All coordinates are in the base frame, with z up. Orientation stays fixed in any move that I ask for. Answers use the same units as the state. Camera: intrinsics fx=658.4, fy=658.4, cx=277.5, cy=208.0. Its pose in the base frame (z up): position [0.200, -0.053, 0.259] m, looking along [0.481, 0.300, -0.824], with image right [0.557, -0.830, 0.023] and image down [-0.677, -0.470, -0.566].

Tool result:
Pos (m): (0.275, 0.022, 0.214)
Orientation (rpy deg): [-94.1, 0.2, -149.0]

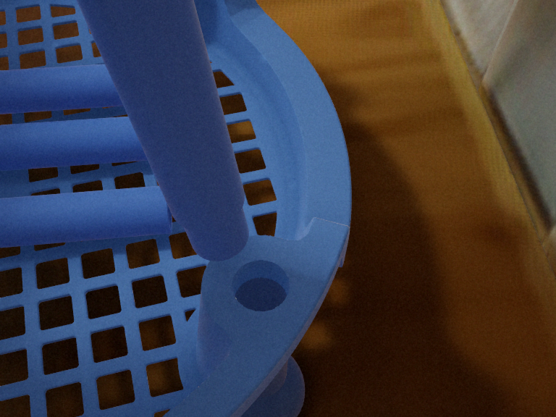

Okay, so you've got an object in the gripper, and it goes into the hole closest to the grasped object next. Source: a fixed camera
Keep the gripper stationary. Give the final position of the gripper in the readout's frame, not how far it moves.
(0.275, 0.022, 0.214)

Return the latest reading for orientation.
[-94.1, 0.2, -149.0]
